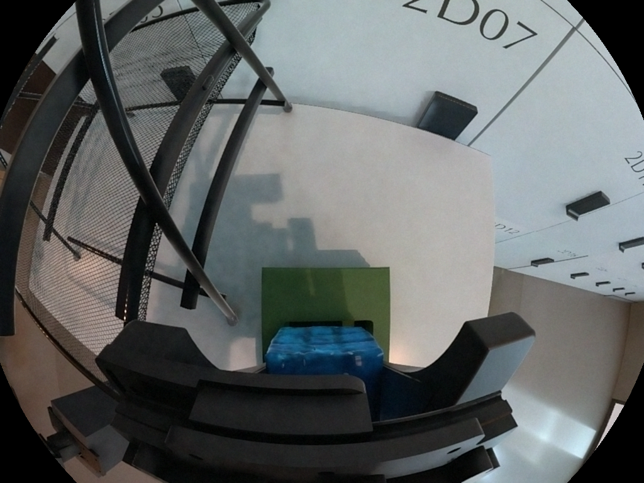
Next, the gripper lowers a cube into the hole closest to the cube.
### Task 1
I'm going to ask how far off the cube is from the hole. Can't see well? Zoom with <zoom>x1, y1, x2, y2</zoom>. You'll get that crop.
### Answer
<zoom>230, 280, 400, 450</zoom>
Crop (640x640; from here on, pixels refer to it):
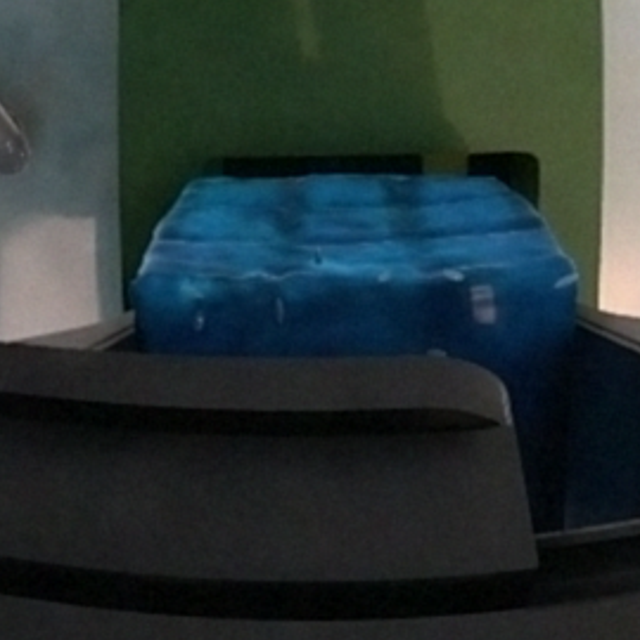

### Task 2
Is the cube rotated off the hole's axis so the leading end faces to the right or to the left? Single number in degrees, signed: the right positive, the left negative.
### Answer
0

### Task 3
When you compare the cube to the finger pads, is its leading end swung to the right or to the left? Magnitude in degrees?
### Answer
0°

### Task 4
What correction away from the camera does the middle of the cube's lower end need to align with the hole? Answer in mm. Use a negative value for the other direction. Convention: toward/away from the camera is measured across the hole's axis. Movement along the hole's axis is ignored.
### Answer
-0.1
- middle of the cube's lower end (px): (347, 313)
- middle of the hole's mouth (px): (372, 306)
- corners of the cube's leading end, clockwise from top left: (188, 173), (501, 168), (496, 430), (201, 436)
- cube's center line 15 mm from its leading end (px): (348, 341)
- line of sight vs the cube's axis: 21°
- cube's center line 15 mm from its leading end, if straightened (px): (347, 339)
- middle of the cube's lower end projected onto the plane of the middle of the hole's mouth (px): (346, 308)
